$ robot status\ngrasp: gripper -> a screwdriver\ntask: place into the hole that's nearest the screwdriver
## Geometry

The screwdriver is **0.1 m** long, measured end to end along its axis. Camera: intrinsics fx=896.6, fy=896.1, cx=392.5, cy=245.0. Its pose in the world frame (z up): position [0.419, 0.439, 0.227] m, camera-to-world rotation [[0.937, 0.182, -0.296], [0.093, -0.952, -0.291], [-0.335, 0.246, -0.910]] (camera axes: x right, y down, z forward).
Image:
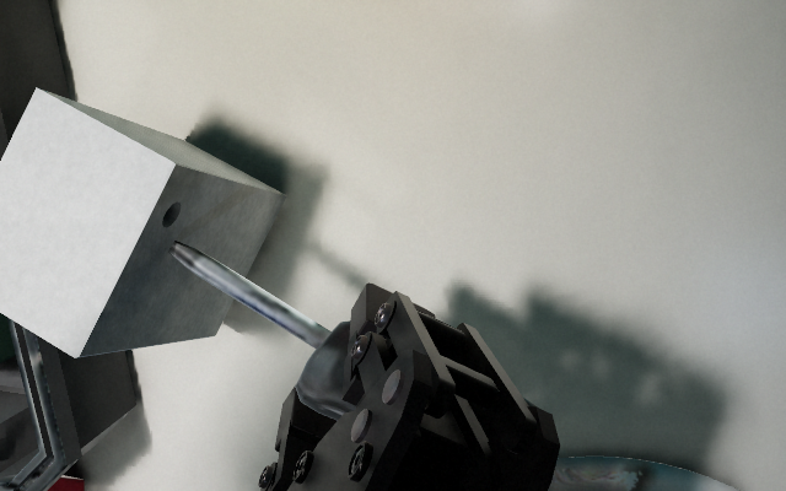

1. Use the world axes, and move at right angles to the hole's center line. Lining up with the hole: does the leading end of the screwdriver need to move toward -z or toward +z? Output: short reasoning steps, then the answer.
Move toward the bottom of the picture ≈ -6.0 mm, along [-0.27, -0.84, 0.47]
Move further from the camera ≈ -6.2 mm, along [-0.14, -0.45, -0.88]
z: -6.0 × 0.47 + -6.2 × -0.88 = 2.6 mm
So: +z

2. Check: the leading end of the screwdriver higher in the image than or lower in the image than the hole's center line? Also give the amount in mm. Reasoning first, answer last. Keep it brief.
Leading end at (171, 246), hole at (171, 214)
Gap along the axis ≈ 1.1 mm
Pushed straight in, it lands at (167, 243)
Its miss has a component of 27.2 px toward the bottom of the picture
Scale that way ≈ 4.56 px/mm
Offset = 27.2 / 4.56 = 6.0 mm
So: 6.0 mm lower

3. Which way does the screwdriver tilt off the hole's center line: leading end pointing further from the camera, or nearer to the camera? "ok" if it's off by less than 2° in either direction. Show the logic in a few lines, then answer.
If it were straight, the screwdriver would be seen about 67° from end-on
It's seen about 81° from end-on
Its back end leans 81 - 67 = 14° further from the camera, so its leading end points nearer to the camera
So: Nearer

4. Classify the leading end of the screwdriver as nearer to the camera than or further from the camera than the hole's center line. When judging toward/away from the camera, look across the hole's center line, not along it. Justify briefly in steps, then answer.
Leading end at (171, 246), hole at (171, 214)
Gap along the axis ≈ 1.1 mm
Pushed straight in, it lands at (167, 243)
Its miss has a component of 11.6 px further from the camera
Scale that way ≈ 1.88 px/mm
Offset = 11.6 / 1.88 = 6.2 mm
So: Further

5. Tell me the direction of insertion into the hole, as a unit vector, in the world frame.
[-0.95, 0.30, 0.00]

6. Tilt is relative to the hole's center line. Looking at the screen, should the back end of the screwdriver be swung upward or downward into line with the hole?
upward

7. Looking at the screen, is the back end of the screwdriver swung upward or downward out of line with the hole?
downward

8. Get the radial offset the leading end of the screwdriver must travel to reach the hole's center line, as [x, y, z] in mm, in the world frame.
[2.5, 7.8, 2.6]

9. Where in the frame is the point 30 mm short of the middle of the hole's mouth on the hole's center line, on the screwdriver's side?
(287, 279)

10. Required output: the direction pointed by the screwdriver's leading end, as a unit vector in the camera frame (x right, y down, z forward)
[-0.83, -0.55, -0.04]

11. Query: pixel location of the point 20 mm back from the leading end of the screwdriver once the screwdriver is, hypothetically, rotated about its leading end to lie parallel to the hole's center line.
(246, 288)

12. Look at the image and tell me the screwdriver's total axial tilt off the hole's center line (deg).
15
